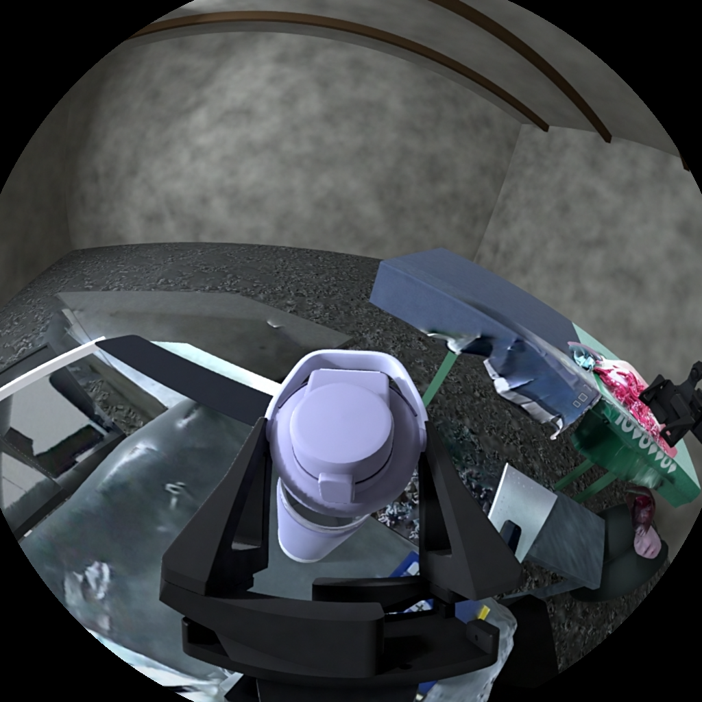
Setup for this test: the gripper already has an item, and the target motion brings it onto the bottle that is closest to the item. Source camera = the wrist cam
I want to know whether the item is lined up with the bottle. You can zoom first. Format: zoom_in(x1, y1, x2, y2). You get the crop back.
zoom_in(180, 330, 440, 590)
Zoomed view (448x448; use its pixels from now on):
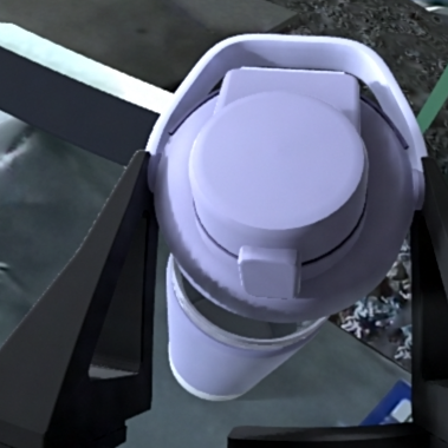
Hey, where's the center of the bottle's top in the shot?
x=260, y=260
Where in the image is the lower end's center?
x=285, y=209
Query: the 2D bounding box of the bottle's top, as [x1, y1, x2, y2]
[171, 187, 346, 345]
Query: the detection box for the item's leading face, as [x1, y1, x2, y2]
[166, 119, 404, 322]
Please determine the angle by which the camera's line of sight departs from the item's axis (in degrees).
29
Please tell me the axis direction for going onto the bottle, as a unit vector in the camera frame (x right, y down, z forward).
[-0.22, 0.76, 0.61]
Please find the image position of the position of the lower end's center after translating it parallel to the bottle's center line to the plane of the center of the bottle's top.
x=262, y=260
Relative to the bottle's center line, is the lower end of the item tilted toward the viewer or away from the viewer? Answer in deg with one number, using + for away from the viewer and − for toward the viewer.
+5
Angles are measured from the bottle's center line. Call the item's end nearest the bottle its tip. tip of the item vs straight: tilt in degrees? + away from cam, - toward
+5°
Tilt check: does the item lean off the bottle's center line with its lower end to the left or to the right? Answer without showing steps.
Right
